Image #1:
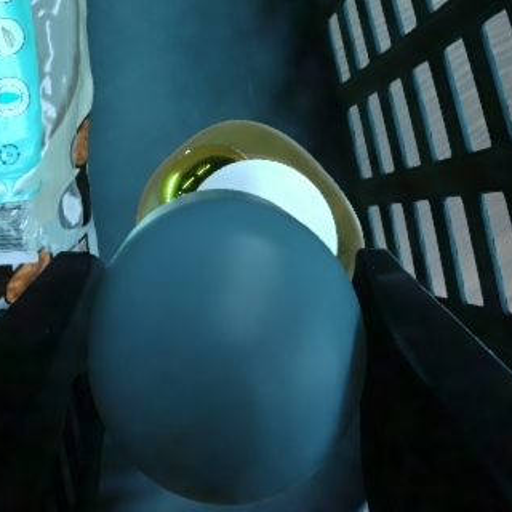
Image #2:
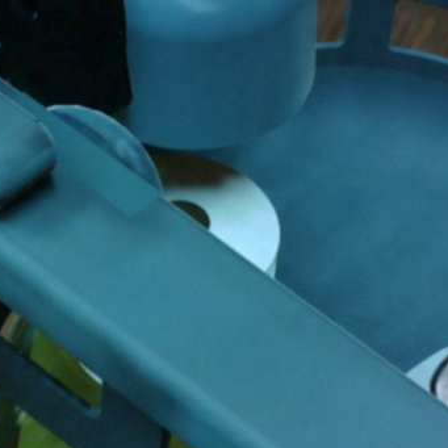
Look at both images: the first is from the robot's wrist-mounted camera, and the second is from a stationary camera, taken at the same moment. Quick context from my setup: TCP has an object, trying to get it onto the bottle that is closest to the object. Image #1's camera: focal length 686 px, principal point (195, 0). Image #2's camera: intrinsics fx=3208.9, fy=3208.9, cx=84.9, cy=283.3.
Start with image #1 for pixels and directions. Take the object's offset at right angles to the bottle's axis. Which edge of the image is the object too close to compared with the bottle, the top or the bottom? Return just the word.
bottom
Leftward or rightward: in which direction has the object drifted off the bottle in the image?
Leftward
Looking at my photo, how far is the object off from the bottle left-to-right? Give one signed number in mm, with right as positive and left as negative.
-6.6 mm
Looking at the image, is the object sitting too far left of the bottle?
Yes
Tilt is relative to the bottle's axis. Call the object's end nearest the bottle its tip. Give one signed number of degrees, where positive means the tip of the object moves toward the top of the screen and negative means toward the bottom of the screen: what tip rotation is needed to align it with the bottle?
-4.5
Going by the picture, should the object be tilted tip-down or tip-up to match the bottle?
tip-down
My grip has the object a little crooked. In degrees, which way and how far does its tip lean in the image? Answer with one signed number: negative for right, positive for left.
2.2°
